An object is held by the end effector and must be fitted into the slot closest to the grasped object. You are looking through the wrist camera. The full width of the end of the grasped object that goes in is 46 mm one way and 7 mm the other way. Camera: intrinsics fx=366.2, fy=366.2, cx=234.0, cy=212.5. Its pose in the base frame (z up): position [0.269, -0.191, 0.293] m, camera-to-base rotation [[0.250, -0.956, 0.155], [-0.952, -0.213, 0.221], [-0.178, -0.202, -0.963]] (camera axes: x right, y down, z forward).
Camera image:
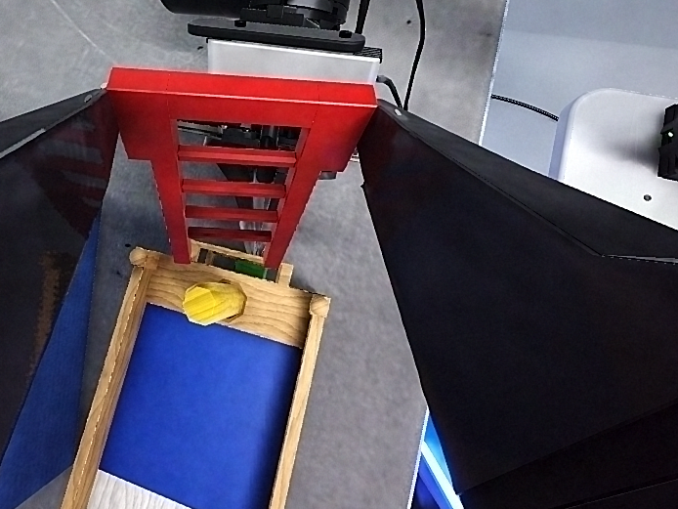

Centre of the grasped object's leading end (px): (226, 262)
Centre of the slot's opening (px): (235, 263)
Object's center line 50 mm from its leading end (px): (232, 206)
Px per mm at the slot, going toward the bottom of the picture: 1.8
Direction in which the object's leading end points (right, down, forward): [-0.05, 0.50, 0.87]
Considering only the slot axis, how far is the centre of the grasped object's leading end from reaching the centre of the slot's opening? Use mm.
Can't tell exactly from nearly end-on: probably 26 to 48 mm. A side view would settle it.
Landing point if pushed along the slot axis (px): (240, 267)
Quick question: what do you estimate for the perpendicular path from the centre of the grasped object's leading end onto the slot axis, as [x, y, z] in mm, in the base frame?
[1.7, 3.3, 0.0]
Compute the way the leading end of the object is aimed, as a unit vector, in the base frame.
[-0.35, 0.14, -0.93]
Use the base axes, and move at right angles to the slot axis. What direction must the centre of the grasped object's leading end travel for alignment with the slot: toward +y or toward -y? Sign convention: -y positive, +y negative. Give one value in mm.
-3.3
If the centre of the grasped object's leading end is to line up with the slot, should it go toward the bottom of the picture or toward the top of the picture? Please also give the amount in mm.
Up, 2.4 mm
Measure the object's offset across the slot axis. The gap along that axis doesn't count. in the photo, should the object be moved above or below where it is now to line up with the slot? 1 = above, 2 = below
1
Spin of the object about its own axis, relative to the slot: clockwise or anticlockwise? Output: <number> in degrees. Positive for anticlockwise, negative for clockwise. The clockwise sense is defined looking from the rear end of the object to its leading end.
14
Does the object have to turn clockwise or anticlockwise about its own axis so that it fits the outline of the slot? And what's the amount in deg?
Clockwise, 14 deg
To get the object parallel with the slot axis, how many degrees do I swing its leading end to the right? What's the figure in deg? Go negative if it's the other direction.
13
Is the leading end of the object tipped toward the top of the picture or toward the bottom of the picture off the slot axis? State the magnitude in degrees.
Down, 18 deg
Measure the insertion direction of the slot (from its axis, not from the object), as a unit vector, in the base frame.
[0.00, 0.00, -1.00]
